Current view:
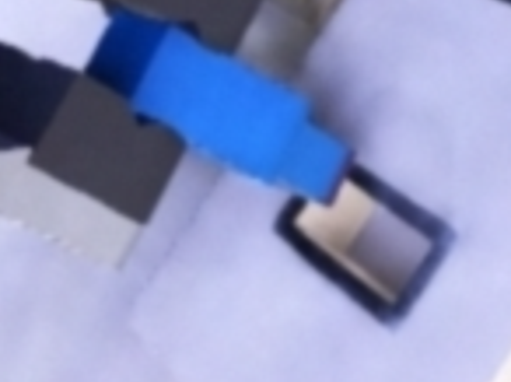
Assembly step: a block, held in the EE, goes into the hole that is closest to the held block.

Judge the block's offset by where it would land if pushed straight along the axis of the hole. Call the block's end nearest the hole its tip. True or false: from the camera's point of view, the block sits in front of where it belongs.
False
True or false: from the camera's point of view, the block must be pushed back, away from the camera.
False
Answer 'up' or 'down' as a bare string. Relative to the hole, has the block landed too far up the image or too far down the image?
up
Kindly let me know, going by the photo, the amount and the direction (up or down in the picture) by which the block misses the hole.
Up, 2.4 mm
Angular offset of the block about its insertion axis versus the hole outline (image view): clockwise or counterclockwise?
counterclockwise
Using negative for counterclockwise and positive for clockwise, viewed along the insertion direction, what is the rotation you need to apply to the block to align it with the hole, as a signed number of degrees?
+11°
